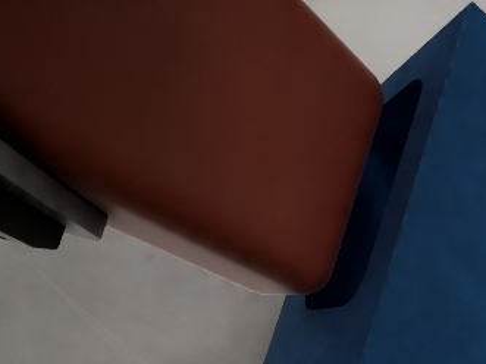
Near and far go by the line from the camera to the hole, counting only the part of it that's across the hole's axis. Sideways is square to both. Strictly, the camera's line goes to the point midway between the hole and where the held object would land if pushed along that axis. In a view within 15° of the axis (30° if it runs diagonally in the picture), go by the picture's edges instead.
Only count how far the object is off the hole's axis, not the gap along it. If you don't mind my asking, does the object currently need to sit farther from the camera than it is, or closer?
closer
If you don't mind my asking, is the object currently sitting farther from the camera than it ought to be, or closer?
farther
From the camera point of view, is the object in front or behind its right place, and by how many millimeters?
Behind, 3.2 mm
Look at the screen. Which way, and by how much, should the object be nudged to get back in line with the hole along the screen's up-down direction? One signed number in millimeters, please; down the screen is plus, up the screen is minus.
-4.0 mm
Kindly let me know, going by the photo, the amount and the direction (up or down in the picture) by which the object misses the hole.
Down, 4.0 mm
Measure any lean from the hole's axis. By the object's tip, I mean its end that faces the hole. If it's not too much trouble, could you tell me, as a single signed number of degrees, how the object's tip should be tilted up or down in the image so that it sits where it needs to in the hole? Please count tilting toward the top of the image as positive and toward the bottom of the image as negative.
+6°
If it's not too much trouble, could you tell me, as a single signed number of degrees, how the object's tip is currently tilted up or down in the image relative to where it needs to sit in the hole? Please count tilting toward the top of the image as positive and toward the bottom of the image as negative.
-6°
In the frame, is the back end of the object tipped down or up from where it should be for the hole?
up
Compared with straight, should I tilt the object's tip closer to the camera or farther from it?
Closer to the camera.
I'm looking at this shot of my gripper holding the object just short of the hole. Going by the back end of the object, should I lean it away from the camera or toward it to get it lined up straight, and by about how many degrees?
Away from the camera, 12°
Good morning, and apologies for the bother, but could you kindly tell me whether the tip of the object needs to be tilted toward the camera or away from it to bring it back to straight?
Toward
